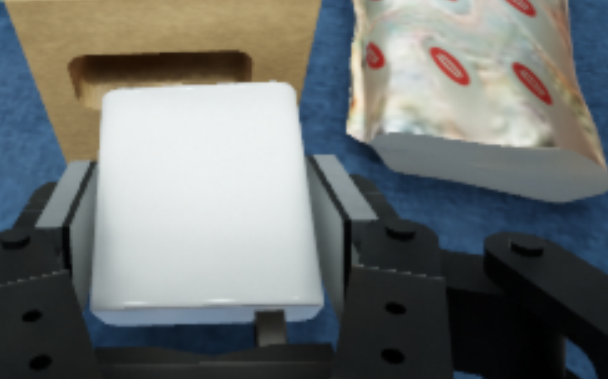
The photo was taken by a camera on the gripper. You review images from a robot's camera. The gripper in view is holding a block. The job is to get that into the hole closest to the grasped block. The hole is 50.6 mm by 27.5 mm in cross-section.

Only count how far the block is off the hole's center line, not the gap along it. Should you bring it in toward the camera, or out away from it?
Out away from it
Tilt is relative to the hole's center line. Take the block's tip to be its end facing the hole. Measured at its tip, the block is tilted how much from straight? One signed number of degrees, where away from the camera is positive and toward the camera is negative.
-6.7°
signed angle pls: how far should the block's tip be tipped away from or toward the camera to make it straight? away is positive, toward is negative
+6.7°
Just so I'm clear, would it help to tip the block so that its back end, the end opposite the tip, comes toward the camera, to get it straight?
Yes
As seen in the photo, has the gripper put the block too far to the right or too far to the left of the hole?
It has put it too far to the right.
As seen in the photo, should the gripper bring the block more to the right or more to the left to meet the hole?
It should bring it more to the left.
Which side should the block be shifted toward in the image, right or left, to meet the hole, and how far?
Left, 10.2 mm
